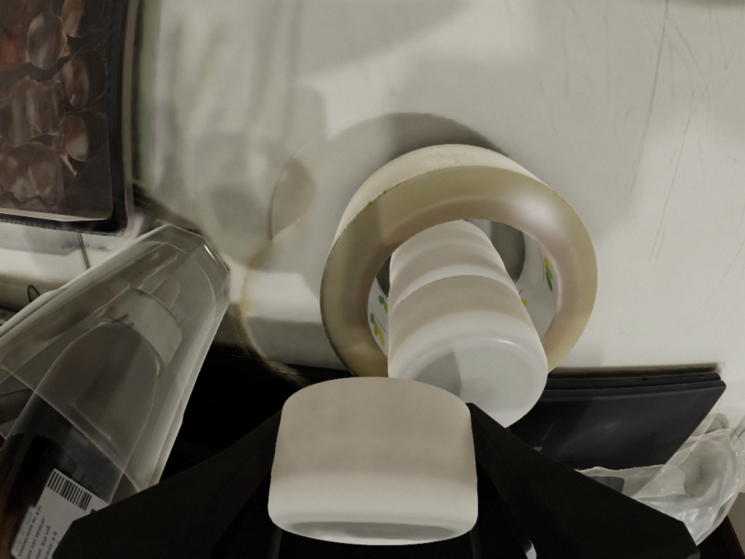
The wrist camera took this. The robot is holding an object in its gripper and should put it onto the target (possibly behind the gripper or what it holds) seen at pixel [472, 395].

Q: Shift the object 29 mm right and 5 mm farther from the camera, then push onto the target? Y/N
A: No. Swing the object's tail end 13 degrees closer to the camera, pivoting on its leading end. Then make that move, and slide it straight on.
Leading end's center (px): x=375, y=425
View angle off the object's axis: 65 degrees
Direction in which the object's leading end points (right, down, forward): [0.04, -0.68, 0.73]
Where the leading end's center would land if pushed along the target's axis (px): x=377, y=394
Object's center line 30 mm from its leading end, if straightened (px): x=370, y=521
